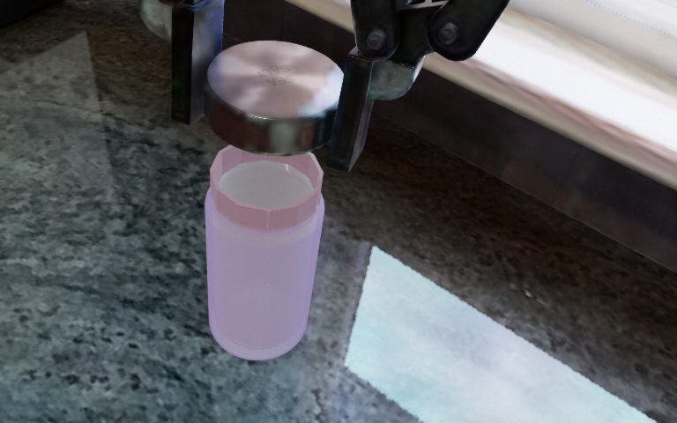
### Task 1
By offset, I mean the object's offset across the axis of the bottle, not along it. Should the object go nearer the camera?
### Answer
Yes

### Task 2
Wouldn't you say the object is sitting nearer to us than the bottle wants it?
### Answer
No

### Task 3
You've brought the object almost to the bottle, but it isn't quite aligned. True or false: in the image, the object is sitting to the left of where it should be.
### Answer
False

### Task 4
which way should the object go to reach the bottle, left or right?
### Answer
left

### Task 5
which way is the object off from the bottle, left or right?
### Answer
right
